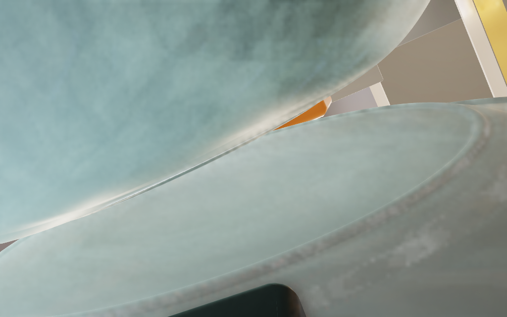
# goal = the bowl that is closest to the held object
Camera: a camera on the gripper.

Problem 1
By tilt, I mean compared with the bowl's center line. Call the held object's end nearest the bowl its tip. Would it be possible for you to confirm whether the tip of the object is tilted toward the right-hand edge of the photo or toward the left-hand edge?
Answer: It is tilted toward the right-hand edge.
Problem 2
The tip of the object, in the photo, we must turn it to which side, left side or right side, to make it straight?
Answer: left
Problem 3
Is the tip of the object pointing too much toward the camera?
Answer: Yes
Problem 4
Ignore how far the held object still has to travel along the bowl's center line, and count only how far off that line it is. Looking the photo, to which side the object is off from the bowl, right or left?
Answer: Right
